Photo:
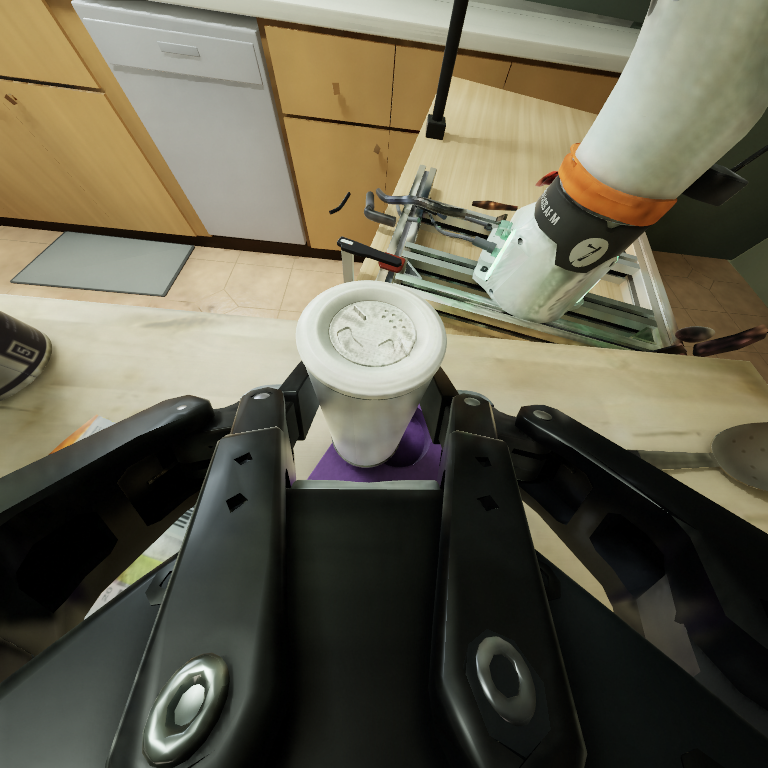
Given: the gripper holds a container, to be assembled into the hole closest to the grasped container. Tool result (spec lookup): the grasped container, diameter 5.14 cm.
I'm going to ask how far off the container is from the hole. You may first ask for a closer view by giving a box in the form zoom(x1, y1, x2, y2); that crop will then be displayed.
zoom(220, 320, 450, 550)
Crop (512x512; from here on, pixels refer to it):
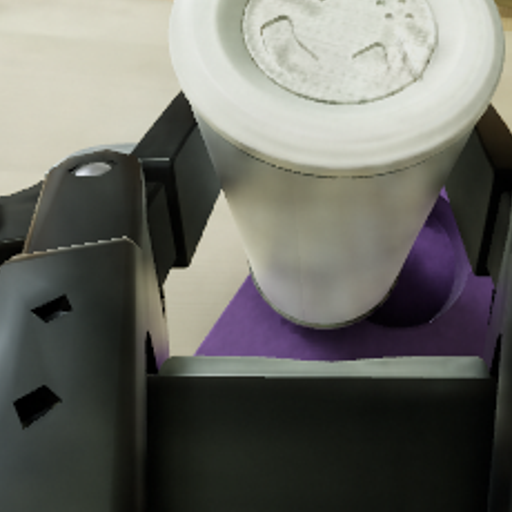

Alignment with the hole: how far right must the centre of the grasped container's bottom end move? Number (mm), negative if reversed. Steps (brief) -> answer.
Leading end at (326, 248), hole at (396, 248)
Gap along the axis ≈ 4.6 mm
Pushed straight in, it lands at (326, 251)
Its miss has a component of 70.3 px left
Scale that way ≈ 2.89 px/mm
Offset = 70.3 / 2.89 = 24.3 mm
Final answer: 24.3

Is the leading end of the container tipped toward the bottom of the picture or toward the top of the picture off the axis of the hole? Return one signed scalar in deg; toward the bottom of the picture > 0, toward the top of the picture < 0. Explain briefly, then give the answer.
Leading end at (326, 248)
50 mm back along its center line: (330, 185)
If it were straight, that would be at (331, 200)
The difference has a component of 15.6 px toward the top of the picture
At about 3.83 px/mm, that's 15.6 / 3.83 = 4.1 mm
Its rear end leans asin(4.1 / 50) = 5° that way, so its leading end points toward the bottom of the picture
Final answer: 5

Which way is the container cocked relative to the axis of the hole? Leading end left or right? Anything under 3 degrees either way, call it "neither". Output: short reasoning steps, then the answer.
Leading end at (326, 248)
50 mm back along its center line: (330, 185)
If it were straight, that would be at (331, 200)
The difference has a component of 1.0 px left
At about 4.05 px/mm, that's 1.0 / 4.05 = 0.2 mm
Its rear end leans asin(0.2 / 50) = 0° that way
Final answer: neither

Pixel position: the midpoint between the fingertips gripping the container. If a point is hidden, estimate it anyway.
(335, 117)

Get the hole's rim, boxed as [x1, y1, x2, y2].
[321, 177, 470, 328]

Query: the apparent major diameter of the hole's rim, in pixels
153 px

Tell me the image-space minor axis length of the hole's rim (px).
146 px

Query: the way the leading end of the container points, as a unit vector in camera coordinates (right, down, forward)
[-0.09, 0.50, 0.86]
